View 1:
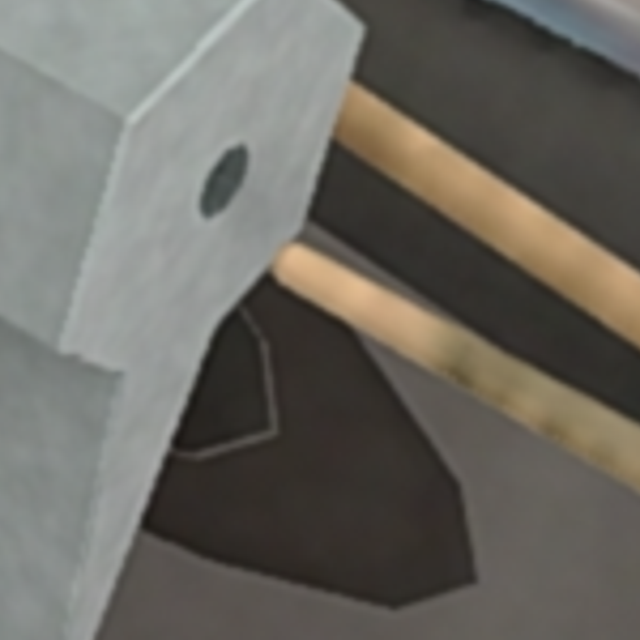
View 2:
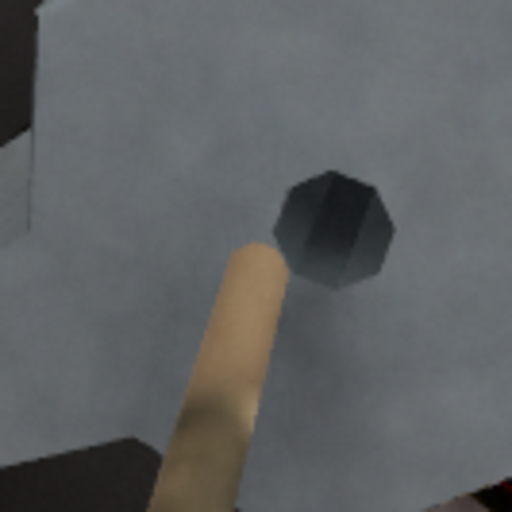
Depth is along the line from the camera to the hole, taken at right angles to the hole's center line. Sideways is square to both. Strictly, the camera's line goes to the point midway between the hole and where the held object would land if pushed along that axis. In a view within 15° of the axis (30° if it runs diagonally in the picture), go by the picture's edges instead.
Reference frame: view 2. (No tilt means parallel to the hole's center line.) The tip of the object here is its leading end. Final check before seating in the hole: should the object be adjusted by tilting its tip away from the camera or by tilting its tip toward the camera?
It should be adjusted by tilting its tip 12° away from the camera.
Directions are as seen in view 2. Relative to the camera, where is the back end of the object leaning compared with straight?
Away from the camera
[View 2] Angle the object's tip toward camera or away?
away
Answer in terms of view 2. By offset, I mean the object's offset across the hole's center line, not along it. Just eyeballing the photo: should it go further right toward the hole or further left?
It should go further right.
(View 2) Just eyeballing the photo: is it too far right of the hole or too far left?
It's too far left.
